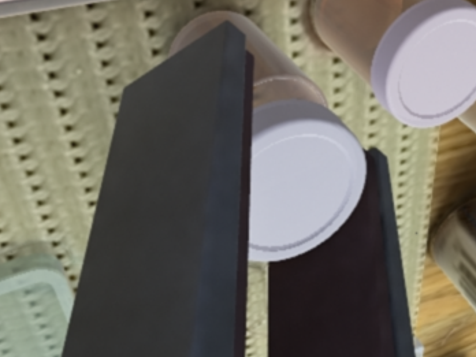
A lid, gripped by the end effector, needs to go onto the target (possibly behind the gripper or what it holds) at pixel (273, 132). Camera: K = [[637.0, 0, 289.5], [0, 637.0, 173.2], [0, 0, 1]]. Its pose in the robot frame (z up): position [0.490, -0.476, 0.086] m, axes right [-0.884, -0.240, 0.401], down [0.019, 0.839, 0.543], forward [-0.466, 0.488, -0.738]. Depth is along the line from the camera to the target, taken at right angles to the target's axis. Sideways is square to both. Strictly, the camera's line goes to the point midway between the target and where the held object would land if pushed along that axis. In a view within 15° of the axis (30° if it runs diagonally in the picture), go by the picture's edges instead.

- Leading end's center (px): x=275, y=173
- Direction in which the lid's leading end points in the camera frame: [-0.41, -0.54, 0.74]

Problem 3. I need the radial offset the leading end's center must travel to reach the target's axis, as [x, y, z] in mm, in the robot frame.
[-7.5, 2.8, 0.0]

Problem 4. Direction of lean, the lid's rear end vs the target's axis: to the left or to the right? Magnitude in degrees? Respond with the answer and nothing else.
1° right

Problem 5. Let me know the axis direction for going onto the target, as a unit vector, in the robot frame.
[0.00, 0.00, -1.00]

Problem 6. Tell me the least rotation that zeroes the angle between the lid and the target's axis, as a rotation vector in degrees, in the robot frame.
[0, 0, 0]

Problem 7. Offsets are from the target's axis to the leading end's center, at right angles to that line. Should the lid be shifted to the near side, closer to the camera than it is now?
No

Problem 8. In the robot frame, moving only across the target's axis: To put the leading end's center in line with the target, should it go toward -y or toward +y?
+y

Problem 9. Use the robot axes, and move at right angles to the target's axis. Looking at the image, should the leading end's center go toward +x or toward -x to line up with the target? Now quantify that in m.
0.008 m -x

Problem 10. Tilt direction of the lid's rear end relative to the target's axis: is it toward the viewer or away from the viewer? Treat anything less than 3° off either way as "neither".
neither
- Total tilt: 1°
